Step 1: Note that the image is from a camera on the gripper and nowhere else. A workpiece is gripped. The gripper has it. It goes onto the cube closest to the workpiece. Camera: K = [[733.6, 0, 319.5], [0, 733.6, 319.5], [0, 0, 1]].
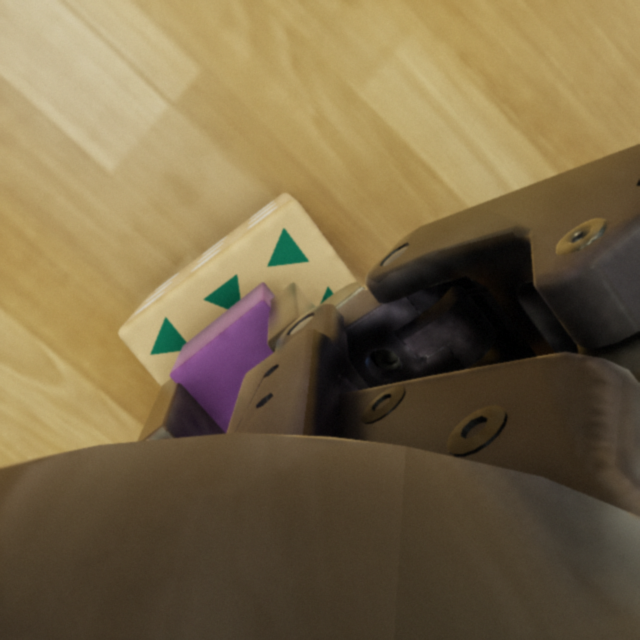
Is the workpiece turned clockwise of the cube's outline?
No.

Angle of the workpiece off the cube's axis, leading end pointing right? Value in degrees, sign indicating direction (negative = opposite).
0

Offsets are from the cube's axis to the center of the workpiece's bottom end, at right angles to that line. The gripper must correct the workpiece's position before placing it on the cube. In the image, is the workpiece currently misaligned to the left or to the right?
To the left

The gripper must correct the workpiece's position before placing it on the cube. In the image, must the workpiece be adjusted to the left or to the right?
To the right

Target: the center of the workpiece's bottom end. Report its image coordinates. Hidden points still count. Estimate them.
[256, 354]

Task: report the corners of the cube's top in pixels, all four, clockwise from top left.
[114, 333], [294, 197], [423, 372], [252, 497]

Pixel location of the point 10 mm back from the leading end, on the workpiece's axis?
[256, 365]

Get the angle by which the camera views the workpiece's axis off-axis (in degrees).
14 degrees

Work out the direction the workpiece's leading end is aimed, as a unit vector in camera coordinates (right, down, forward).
[-0.07, -0.20, 0.98]

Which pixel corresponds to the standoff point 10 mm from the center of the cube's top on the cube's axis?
[273, 363]

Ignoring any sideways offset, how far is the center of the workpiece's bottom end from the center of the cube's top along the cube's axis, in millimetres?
Can't tell exactly when looking along the axis: about 0 to 10 mm. A side view would help.

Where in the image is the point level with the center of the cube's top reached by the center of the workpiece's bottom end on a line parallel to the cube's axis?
[256, 353]
